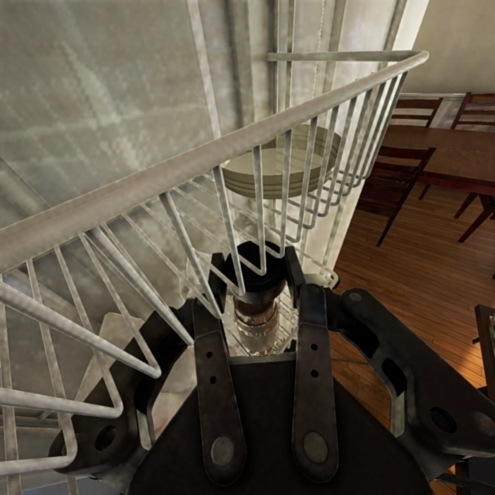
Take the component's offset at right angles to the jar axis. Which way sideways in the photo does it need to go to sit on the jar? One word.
left
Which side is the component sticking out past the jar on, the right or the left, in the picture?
right
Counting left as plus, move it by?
5.3 mm
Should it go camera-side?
No.
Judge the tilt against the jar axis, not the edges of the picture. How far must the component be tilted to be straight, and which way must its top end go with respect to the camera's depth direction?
4 degrees, top end away from the camera
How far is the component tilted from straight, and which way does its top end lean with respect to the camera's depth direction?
4 degrees, top end toward the camera
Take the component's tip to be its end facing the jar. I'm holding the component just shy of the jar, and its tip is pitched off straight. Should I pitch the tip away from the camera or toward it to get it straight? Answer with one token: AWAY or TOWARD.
TOWARD
